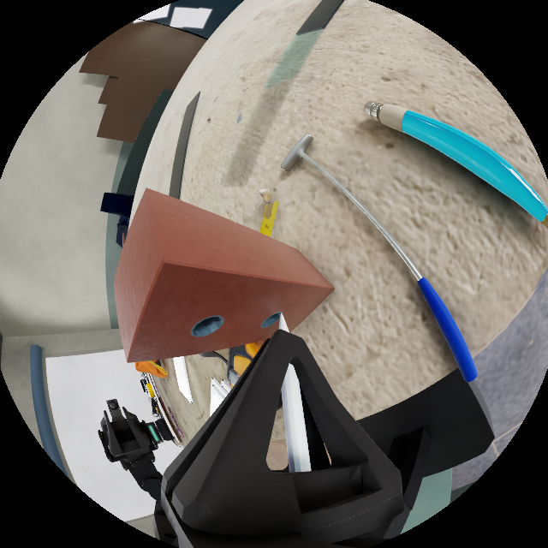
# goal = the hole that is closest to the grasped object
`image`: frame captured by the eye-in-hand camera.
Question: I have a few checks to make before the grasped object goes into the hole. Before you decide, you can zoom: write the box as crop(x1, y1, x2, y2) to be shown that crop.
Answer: crop(230, 270, 330, 370)
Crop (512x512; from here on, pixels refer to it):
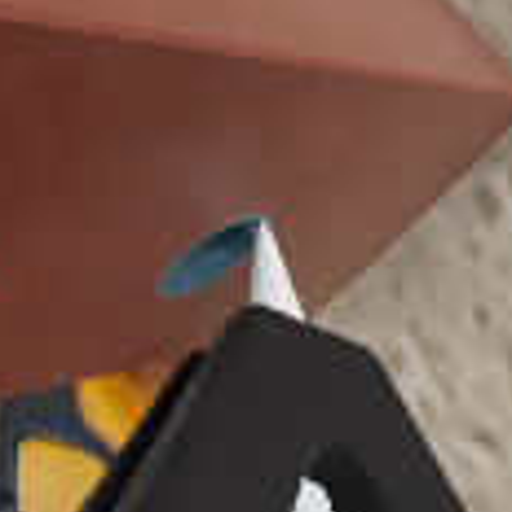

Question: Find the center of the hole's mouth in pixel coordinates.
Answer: (215, 257)

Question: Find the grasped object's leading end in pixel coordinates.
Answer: (263, 225)

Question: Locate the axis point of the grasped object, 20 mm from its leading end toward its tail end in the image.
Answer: (284, 392)

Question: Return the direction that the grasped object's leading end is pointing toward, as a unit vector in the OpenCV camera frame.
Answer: [-0.07, -0.63, 0.77]

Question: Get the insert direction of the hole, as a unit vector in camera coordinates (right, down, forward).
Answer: [-0.55, -0.68, 0.48]

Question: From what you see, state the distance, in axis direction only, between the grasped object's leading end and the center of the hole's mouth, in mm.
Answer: 1.3

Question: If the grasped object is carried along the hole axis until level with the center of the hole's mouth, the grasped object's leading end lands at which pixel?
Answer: (256, 216)

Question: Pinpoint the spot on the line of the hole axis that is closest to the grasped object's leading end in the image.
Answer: (221, 266)

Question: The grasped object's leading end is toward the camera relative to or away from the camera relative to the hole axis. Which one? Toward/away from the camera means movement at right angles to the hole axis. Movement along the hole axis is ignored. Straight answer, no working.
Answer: toward

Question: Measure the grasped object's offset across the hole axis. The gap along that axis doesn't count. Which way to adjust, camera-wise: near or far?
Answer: Far.

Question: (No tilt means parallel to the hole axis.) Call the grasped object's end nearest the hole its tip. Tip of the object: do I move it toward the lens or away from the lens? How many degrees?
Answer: Toward the lens, 24°

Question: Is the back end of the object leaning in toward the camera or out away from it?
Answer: toward

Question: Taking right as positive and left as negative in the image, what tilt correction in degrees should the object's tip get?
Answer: -23°

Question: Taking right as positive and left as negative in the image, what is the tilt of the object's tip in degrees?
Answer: 23°
